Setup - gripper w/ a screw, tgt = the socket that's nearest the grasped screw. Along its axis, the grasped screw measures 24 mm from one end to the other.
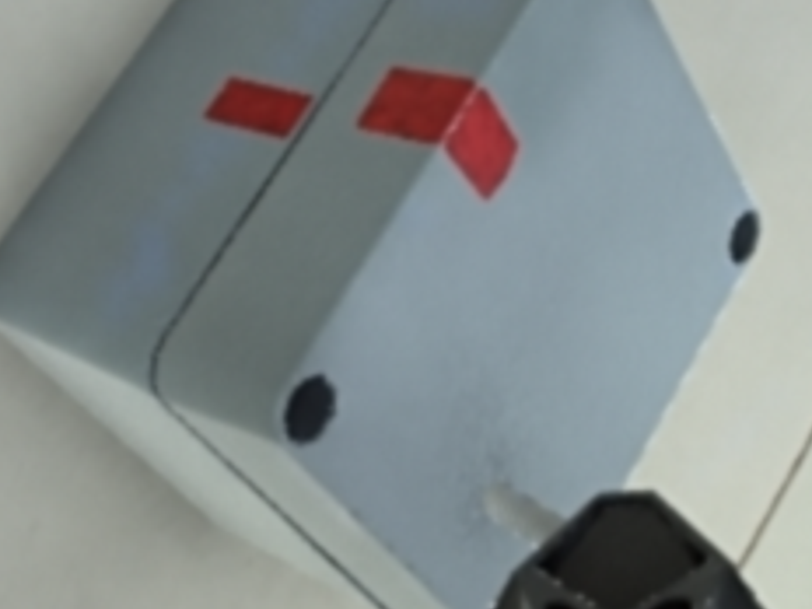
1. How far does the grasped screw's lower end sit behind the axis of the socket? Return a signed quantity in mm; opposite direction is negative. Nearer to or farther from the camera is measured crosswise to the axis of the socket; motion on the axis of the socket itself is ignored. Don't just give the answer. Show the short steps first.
Leading end at (495, 496), socket at (311, 410)
Gap along the axis ≈ 20.5 mm
Pushed straight in, it lands at (356, 438)
Its miss has a component of 52.4 px away from the viewer
Scale that way ≈ 5.46 px/mm
Offset = 52.4 / 5.46 = 9.6 mm
=> 9.6

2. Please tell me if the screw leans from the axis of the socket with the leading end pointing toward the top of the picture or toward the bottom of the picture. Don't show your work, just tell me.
Up

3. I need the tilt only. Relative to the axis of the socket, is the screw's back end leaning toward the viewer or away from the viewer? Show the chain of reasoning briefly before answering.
If it were straight, the screw would be seen about 57° from end-on
It's seen about 50° from end-on
Its back end leans 57 - 50 = 7° toward the viewer, so its leading end points away from the viewer
=> Toward

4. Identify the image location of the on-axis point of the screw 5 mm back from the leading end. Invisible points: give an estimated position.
(526, 517)

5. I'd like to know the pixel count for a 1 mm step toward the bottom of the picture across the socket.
8.9

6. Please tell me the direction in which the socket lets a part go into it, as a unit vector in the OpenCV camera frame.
[-0.70, -0.22, 0.68]

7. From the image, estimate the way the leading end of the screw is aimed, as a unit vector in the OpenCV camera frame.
[-0.54, -0.31, 0.78]

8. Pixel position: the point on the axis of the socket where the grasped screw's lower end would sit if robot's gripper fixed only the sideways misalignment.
(452, 468)

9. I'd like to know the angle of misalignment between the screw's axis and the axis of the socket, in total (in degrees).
12
